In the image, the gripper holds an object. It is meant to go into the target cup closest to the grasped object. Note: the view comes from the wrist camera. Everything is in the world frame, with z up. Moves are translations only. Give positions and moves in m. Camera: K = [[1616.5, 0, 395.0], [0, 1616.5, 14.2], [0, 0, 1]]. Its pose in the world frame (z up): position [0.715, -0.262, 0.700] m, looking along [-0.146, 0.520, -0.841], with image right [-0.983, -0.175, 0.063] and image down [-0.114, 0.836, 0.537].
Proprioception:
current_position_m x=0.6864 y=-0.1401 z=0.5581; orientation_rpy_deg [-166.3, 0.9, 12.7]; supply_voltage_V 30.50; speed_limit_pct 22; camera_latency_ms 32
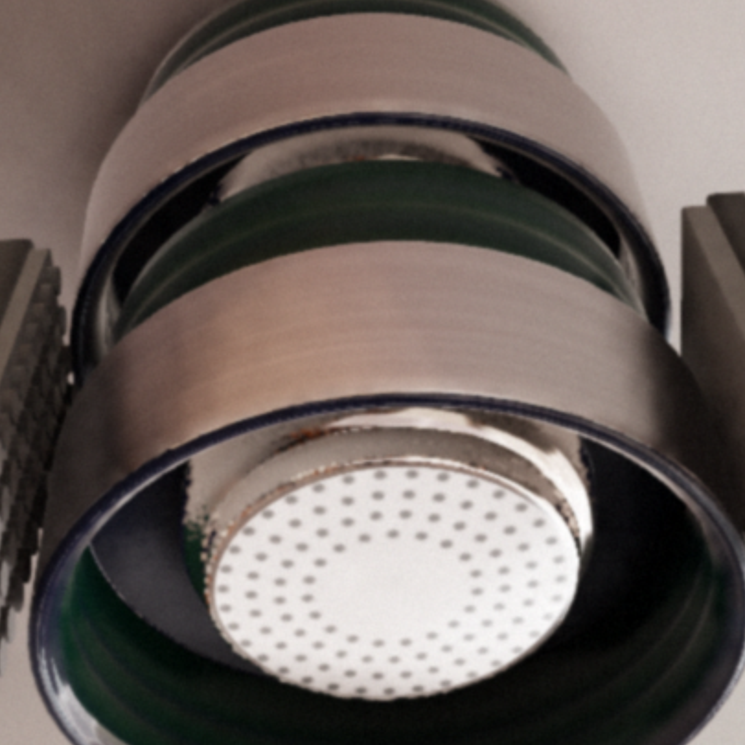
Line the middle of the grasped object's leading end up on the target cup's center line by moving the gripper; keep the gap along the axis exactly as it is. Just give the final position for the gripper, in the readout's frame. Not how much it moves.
x=0.6870 y=-0.1402 z=0.5581
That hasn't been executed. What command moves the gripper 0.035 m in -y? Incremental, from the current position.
x=0.0000 y=-0.0350 z=0.0000
